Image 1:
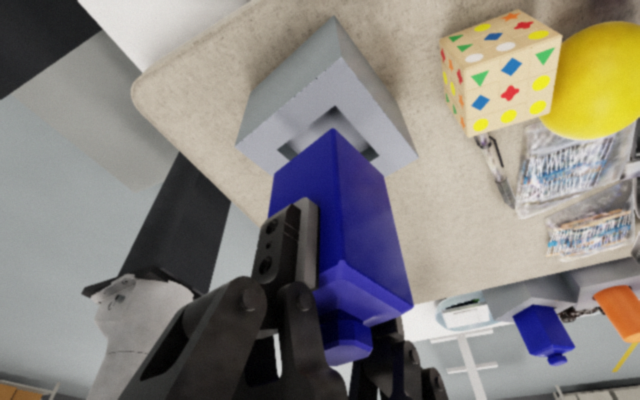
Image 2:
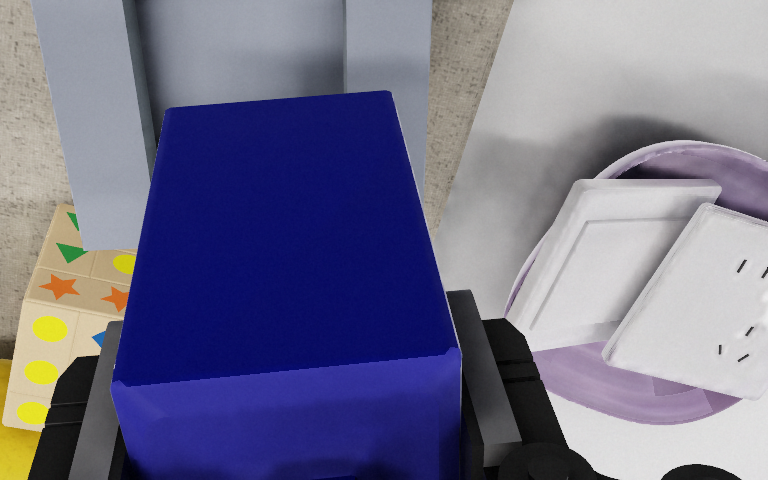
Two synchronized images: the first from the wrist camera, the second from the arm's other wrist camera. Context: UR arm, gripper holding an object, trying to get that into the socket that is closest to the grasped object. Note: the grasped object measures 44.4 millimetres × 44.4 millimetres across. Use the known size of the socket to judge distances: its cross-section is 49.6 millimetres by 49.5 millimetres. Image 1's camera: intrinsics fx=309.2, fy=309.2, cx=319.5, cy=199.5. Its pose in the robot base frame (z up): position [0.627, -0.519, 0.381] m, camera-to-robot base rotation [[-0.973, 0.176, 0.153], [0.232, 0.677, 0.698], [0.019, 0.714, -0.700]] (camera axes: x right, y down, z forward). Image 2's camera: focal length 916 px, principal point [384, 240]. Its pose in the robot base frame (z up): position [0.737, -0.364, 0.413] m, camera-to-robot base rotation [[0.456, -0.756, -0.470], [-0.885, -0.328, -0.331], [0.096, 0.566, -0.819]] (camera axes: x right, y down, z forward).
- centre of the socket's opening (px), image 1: [328, 152]
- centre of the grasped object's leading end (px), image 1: [329, 174]
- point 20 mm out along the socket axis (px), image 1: [330, 172]
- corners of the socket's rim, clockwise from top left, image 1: [276, 149], [335, 104], [380, 155], [323, 190]
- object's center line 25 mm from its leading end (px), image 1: [330, 207]
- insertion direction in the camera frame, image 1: [-0.02, -0.71, 0.70]
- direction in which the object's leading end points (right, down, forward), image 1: [-0.01, -0.71, 0.70]
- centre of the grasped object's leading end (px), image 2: [289, 193]
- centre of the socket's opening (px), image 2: [242, 89]
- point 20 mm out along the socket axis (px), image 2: [240, 129]
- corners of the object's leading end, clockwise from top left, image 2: [163, 105], [392, 87], [399, 269], [198, 288]
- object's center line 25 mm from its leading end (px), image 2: [293, 264]
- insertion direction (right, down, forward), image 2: [-0.10, -0.57, 0.82]
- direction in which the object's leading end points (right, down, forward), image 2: [-0.11, -0.56, 0.82]
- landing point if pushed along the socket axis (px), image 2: [288, 114]
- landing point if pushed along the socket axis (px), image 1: [326, 137]
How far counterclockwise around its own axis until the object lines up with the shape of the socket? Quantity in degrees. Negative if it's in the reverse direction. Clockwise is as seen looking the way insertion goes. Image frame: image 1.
-3
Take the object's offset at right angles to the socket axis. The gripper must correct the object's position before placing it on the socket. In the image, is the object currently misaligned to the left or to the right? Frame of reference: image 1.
To the left
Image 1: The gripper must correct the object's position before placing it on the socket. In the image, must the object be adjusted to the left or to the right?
To the right
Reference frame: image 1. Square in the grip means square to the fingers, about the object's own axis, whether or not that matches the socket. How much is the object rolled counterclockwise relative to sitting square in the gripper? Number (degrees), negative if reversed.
+1
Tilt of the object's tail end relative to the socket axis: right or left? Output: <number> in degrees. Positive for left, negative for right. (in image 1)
+1
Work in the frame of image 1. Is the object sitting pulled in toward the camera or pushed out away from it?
Pulled in toward the camera, 12.2 mm.
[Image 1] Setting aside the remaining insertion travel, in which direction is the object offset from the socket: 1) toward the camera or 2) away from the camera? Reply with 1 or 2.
1
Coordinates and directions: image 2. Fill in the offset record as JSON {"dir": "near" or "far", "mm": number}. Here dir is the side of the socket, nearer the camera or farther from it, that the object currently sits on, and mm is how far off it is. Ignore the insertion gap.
{"dir": "far", "mm": 5.8}
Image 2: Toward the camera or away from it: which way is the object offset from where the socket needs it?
Away
